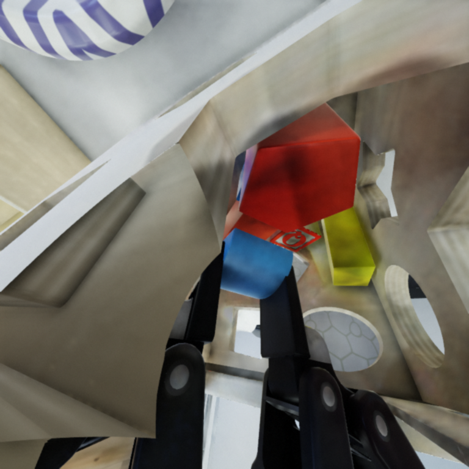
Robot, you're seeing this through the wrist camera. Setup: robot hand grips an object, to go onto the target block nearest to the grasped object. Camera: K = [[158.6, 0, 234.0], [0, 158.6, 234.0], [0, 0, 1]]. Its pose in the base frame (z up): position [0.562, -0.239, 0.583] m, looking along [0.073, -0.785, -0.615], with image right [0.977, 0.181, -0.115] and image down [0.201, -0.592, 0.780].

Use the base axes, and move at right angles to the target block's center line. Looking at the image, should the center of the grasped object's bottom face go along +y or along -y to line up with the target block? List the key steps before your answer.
Move right ≈ 0.5 mm, along [0.99, 0.17, 0.00]
Move to the far side ≈ 33.0 mm, along [0.17, -0.99, 0.00]
y: 0.5 × 0.17 + 33.0 × -0.99 = -32.6 mm
=> -y
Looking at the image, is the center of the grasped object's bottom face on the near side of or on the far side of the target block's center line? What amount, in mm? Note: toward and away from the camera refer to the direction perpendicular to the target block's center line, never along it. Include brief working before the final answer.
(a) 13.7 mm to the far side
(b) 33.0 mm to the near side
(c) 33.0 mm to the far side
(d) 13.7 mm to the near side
Leading end at x=241, y=257, target block at x=244, y=239
Gap along the axis ≈ 36.0 mm
Pushed straight on, it lands at x=246, y=210
Its miss has a component of 29.0 px to the near side
Scale that way ≈ 0.88 px/mm
Offset = 29.0 / 0.88 = 33.0 mm
=> b
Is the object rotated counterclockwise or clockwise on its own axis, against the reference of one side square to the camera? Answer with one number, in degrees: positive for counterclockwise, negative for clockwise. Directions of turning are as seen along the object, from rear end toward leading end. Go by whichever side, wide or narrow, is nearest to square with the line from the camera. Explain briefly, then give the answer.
Across its leading end, its midline runs from x=215, y=248 to x=265, y=266
Square to the camera, that would run from x=213, y=254 to x=271, y=261
So it's rolled about 27° clockwise
=> -27
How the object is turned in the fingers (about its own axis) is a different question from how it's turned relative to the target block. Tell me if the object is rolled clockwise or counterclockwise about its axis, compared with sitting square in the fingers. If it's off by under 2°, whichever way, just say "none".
clockwise
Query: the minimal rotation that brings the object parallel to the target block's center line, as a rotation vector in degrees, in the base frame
[-4, 0, 0]
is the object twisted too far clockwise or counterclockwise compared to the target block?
clockwise
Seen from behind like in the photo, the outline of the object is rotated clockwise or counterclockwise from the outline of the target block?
clockwise
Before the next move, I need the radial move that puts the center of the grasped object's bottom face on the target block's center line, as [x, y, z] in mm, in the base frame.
[6.2, -32.4, 0.0]
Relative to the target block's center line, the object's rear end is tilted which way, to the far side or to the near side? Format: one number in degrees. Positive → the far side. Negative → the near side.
4
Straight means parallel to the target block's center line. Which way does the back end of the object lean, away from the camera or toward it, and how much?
Away from the camera, 4 degrees.
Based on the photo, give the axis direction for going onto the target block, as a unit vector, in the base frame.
[0.00, 0.00, -1.00]
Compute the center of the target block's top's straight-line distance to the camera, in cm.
13.2 cm
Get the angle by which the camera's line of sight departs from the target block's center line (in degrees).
54°
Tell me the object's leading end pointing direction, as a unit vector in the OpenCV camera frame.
[0.13, -0.82, 0.56]
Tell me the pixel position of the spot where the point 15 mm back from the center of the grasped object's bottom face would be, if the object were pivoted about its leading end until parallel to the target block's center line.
x=239, y=285
